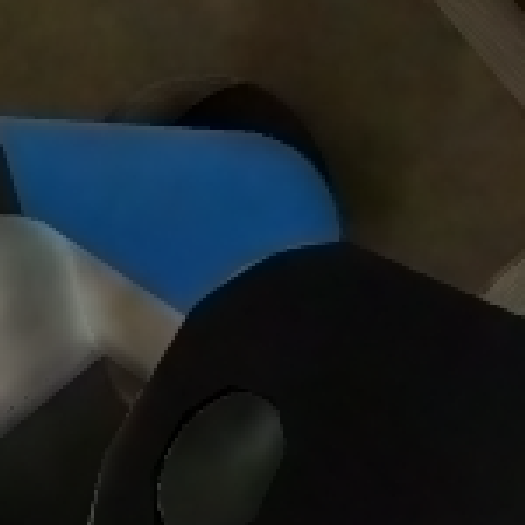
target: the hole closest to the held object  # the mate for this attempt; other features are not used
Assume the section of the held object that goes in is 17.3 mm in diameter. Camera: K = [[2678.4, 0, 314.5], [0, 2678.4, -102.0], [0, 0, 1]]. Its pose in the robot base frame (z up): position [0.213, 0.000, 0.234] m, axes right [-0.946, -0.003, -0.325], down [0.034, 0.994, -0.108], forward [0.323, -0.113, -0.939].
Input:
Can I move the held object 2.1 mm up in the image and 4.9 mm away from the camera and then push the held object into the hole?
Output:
Yes. It's already straight, so go ahead.
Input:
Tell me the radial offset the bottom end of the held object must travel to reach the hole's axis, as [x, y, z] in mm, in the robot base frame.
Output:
[4.9, -2.0, 0.0]
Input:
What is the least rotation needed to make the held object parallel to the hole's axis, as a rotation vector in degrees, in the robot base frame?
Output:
[1, 0, 0]
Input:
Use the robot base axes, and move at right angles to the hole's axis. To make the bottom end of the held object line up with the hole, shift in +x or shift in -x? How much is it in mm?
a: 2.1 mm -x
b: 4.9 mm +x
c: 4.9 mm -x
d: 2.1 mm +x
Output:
b
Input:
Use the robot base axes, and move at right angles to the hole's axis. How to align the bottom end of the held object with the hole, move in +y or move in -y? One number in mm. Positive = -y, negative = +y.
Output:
2.0
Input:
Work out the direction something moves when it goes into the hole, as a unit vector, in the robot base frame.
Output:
[0.00, 0.00, -1.00]
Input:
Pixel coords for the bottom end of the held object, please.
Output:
(238, 241)
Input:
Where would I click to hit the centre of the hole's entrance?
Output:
(199, 215)
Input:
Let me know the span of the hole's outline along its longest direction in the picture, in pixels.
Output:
287
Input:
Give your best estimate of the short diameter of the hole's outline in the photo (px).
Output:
264
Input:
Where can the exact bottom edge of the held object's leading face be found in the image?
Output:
(241, 352)
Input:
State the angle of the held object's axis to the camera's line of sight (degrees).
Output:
20
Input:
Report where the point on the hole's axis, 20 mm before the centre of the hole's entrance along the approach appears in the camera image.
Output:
(99, 215)
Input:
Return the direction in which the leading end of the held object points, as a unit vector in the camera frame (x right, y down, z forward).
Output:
[0.32, 0.09, 0.94]
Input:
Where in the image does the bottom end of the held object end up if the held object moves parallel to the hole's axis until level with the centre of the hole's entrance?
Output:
(257, 240)
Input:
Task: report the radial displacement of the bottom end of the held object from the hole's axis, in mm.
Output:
5.3
